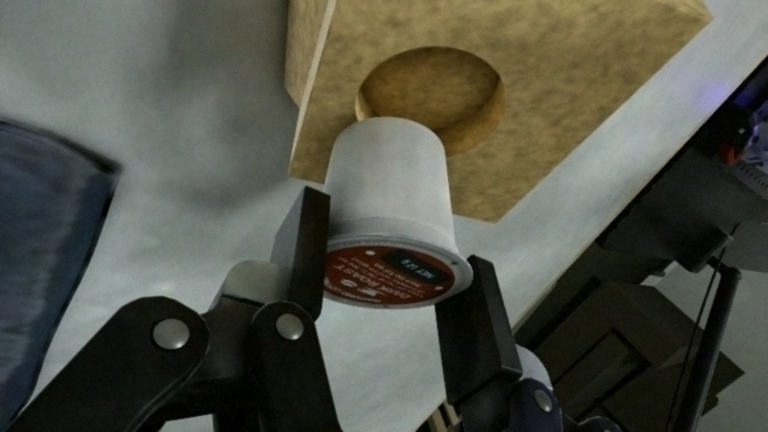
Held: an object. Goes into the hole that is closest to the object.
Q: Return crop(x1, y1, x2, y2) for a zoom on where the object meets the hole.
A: crop(250, 0, 610, 360)
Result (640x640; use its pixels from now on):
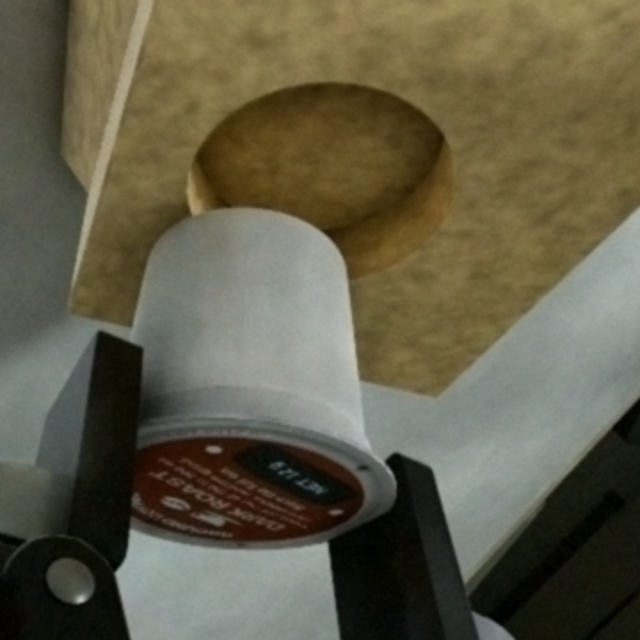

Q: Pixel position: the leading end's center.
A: x=246, y=274

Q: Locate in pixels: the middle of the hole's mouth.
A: x=319, y=197

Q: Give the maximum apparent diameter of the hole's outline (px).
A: 269

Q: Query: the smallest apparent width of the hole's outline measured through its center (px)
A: 200

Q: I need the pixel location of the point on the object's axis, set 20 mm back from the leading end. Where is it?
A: x=241, y=364

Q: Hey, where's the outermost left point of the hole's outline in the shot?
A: x=188, y=199

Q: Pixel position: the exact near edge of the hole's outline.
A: x=325, y=82

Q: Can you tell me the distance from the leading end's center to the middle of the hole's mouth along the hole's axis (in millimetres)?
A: 2

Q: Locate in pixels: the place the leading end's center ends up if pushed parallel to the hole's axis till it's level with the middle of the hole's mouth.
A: x=247, y=267

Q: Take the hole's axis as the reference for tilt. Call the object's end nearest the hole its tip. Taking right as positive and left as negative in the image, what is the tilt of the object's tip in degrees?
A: 2°

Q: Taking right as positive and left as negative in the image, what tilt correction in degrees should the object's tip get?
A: -2°

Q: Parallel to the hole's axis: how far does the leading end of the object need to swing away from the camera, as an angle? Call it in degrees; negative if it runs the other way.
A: +2

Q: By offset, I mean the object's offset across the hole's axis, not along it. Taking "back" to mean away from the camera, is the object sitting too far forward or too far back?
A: too far back
